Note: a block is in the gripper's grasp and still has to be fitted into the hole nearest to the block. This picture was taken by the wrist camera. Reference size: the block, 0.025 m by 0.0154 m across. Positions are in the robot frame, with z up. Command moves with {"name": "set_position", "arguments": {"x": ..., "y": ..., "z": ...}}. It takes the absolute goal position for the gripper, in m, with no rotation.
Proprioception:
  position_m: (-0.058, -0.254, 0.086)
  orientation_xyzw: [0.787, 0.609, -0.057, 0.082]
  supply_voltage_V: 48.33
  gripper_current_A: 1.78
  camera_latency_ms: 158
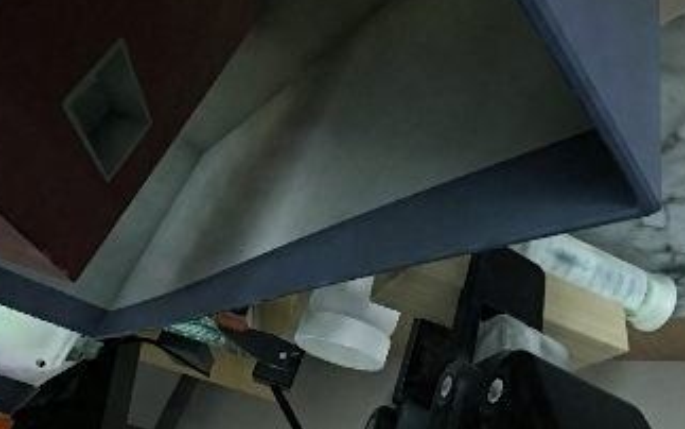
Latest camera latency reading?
158 ms
